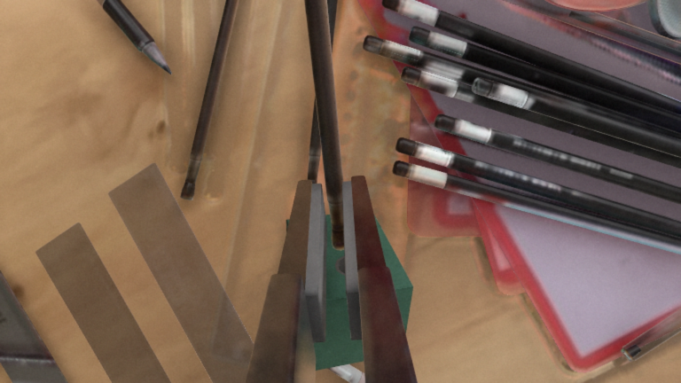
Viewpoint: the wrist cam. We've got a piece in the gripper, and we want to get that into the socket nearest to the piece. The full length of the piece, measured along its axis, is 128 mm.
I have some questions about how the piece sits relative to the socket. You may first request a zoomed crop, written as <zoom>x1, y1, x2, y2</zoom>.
<zoom>240, 140, 410, 310</zoom>
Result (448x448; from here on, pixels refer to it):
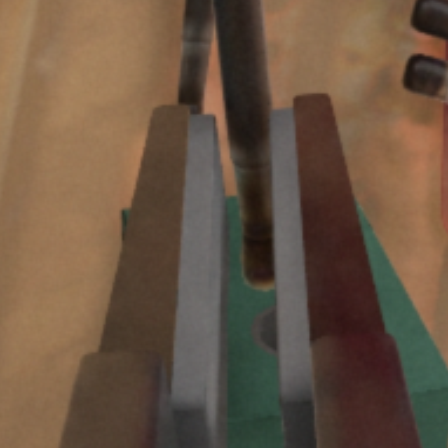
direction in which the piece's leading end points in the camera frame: [0.08, 0.83, 0.55]
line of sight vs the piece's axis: 50°
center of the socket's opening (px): (292, 330)
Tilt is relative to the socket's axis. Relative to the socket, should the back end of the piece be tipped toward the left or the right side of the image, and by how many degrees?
Toward the right side, 6 degrees
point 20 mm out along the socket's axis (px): (299, 211)
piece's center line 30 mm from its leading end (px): (245, 77)
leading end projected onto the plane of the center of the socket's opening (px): (262, 344)
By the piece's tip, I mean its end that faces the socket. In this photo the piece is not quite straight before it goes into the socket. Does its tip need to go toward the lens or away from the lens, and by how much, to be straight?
Toward the lens, 2°
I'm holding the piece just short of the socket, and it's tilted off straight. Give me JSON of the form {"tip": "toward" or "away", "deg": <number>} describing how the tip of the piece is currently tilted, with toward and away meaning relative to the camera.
{"tip": "away", "deg": 2}
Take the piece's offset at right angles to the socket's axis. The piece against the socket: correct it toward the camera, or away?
away
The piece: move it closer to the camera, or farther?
Farther
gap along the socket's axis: 11.9 mm
